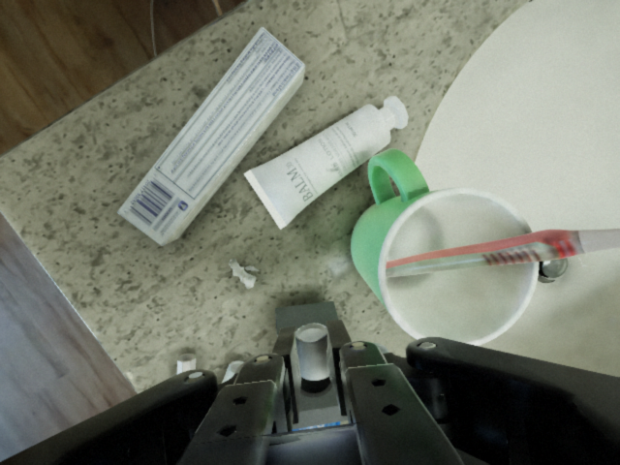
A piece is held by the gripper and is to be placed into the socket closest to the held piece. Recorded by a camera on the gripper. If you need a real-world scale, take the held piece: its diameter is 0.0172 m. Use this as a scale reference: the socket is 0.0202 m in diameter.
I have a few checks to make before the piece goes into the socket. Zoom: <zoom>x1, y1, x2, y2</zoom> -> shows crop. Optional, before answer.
<zoom>190, 275, 380, 465</zoom>
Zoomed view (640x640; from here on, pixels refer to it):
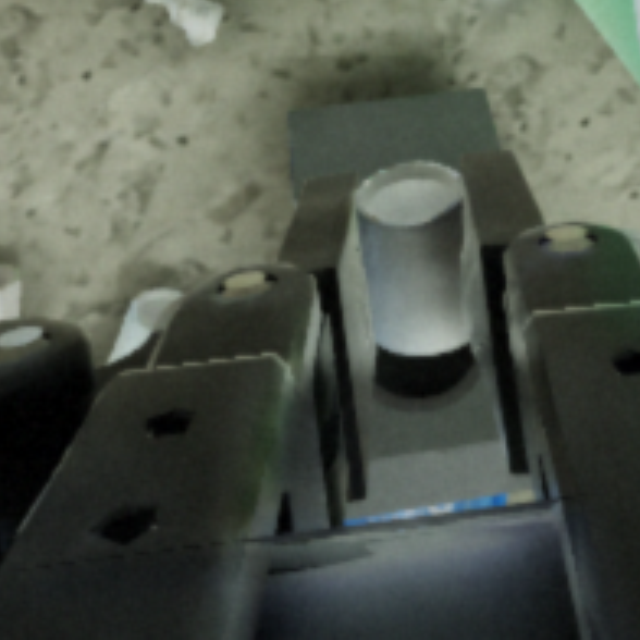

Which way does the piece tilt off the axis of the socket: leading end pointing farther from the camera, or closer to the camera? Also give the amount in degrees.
Closer, 25°

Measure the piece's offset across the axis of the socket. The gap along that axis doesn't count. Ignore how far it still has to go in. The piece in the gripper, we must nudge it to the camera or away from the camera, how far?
Away from the camera, 12.8 mm.

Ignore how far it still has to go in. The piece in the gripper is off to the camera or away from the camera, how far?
To the camera, 12.8 mm.

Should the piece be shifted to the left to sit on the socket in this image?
Yes

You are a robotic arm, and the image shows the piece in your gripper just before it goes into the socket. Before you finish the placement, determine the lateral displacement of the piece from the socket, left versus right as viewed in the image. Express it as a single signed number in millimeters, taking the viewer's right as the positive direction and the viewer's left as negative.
+1.7 mm

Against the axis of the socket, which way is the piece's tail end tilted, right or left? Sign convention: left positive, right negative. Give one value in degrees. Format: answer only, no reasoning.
9

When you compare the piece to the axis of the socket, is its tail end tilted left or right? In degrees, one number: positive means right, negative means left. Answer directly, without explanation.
-9
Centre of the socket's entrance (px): (416, 332)
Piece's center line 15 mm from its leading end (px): (413, 209)
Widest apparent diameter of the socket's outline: 126 px
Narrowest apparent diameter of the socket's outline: 123 px
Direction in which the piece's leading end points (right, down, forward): [0.14, 0.97, 0.22]
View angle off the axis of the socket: 25°
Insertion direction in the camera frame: [0.00, 0.78, 0.62]
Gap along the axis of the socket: 33.2 mm
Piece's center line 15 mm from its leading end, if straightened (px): (430, 250)
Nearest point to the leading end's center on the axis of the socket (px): (418, 221)
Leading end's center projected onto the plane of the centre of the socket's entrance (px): (424, 418)
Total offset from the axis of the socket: 12.9 mm
